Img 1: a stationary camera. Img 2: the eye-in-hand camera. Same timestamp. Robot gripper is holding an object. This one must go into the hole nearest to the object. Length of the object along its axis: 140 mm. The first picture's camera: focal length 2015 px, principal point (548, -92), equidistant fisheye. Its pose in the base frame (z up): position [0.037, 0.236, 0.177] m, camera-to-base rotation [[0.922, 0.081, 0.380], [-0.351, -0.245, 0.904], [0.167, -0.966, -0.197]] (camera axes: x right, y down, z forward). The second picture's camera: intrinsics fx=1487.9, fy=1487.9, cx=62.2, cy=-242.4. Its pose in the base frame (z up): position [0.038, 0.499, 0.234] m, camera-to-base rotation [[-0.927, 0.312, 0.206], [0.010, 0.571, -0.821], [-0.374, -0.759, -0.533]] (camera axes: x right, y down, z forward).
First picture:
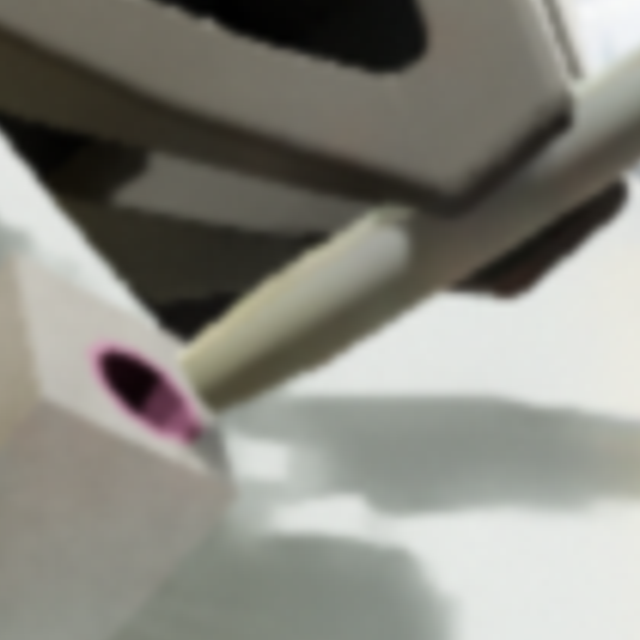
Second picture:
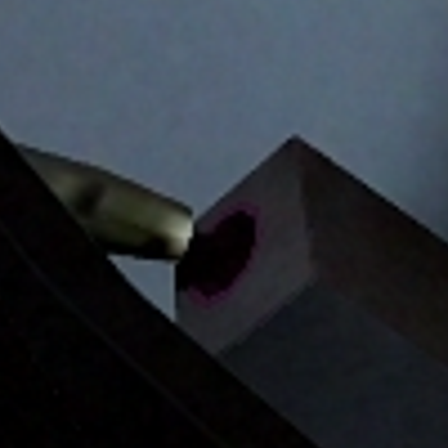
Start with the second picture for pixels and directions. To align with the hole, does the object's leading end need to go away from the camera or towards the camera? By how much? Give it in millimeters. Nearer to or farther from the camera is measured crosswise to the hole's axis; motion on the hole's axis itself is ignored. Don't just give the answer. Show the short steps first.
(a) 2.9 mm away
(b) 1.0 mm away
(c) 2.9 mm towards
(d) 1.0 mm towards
The second picture: leading end at (183, 234), hole at (224, 253)
The first picture: leading end at (197, 384), hole at (145, 391)
Let g be the gap along the axis, d the offset away from the second picture's camera, and s the offset downward in the second picture
s ≈ 0.8 mm
In the second picture it looks 5.0 mm out along the axis: 0.87 g + 0.49 d = 5.0
In the first picture it looks 3.0 mm across the axis (right is positive): 0.91 d + 0.42 s = 3.0
Solving: g = 4.1 mm, d = 2.9 mm
So: c
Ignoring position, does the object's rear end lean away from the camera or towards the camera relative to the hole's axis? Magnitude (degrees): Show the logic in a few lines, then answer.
If it were straight, the object would be seen about 62° from end-on
It's seen about 74° from end-on
Its rear end leans 74 - 62 = 12° away from the camera, so its leading end points towards the camera
So: 12° away
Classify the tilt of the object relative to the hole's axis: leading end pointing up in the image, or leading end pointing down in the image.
Up
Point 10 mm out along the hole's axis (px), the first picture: (212, 312)
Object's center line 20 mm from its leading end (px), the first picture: (388, 263)
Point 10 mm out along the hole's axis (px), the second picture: (157, 208)
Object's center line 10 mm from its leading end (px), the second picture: (100, 210)
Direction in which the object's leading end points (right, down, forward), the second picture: [0.95, 0.31, 0.11]
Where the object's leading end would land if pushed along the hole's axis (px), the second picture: (209, 252)
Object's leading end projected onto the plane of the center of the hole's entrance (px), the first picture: (170, 415)
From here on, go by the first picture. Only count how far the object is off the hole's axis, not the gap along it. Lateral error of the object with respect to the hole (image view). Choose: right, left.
Right
